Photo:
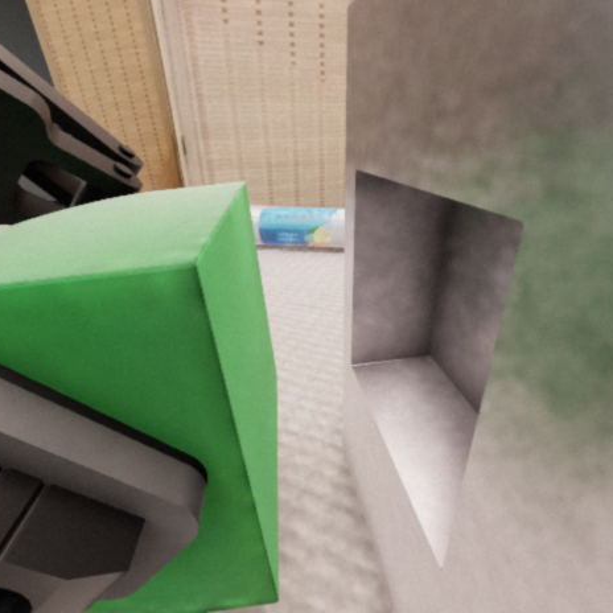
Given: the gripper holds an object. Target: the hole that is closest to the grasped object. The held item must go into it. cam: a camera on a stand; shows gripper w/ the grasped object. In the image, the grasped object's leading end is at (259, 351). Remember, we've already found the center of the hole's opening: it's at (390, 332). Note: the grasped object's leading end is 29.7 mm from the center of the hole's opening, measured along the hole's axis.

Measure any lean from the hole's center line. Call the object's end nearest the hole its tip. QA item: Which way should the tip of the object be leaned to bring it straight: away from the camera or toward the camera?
The tip should be leaned 5° away from the camera.
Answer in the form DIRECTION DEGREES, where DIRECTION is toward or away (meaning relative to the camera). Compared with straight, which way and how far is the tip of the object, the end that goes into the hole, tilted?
toward 5
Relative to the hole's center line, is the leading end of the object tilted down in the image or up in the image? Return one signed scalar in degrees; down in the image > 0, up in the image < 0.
-1
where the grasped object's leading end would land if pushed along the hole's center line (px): (390, 336)
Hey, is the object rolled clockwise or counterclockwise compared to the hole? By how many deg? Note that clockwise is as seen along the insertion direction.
0 degrees
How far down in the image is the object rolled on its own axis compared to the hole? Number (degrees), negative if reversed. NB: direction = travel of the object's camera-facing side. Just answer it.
0
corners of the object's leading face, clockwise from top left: (245, 180), (277, 376), (279, 603), (194, 262)
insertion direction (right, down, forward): [0.99, -0.10, 0.11]
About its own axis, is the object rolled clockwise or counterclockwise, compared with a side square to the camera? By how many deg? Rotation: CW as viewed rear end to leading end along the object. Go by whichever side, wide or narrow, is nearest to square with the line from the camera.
34 degrees clockwise
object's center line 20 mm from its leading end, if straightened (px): (164, 362)
